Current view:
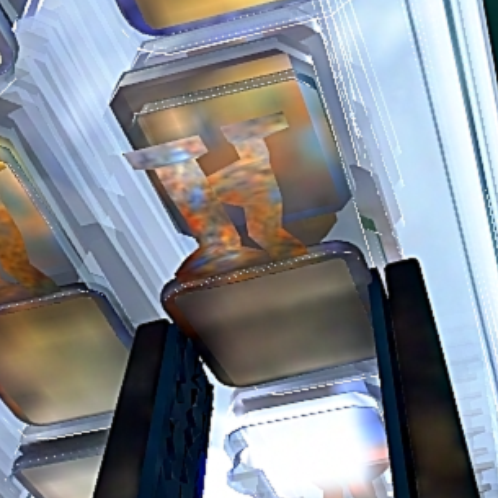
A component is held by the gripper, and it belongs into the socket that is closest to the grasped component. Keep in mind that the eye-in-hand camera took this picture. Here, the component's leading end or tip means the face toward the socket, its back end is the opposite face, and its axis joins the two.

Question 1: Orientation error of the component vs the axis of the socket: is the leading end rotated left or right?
left
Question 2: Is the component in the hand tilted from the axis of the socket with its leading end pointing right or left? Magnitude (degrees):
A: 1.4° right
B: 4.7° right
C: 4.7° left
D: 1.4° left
C
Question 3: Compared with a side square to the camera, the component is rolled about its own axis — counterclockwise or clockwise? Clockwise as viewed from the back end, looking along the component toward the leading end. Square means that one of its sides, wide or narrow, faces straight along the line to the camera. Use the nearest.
counterclockwise
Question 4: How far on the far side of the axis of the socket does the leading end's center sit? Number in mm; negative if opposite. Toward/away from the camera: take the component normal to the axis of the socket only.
4.9
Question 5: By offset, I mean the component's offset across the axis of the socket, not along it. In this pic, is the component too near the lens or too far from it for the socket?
Too far
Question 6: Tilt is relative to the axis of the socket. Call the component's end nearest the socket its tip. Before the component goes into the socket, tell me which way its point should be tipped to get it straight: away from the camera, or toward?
Away
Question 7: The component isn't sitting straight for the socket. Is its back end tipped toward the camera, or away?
Away
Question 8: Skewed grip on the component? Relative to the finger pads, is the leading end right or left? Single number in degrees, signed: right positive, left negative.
0.4
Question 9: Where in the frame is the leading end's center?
(284,314)
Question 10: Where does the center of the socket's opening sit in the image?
(283,260)
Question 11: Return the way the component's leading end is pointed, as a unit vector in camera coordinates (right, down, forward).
[-0.13, -0.74, 0.66]
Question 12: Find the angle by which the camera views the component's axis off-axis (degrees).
59.0
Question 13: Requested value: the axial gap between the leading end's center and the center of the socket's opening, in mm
8.5
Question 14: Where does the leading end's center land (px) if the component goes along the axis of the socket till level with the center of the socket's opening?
(284,278)
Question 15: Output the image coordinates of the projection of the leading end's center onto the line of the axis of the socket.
(283,296)
